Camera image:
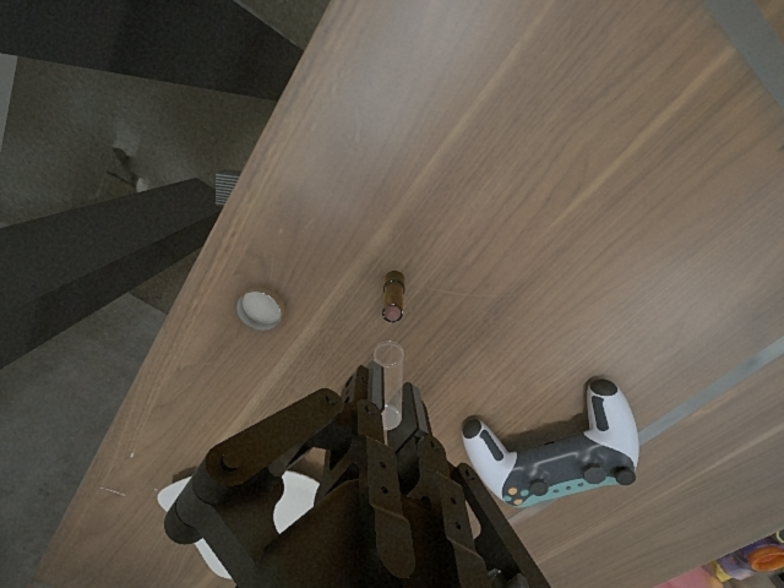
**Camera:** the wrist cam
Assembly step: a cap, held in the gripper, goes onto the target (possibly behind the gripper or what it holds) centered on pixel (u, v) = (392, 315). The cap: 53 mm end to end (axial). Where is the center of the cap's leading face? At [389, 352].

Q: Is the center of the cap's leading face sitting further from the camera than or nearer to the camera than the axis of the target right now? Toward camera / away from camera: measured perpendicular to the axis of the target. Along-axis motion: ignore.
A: further
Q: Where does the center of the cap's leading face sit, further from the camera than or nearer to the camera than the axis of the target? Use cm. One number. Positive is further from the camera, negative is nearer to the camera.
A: 0.70
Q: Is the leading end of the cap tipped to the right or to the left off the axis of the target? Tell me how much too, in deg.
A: 0.4 degrees right
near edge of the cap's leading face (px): [389, 340]
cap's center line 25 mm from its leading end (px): [386, 380]
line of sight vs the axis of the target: 30.0 degrees
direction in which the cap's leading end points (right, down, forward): [0.04, -0.45, 0.89]
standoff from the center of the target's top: 3.38 cm
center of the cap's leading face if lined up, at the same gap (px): [390, 343]
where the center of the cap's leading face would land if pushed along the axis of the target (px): [391, 324]
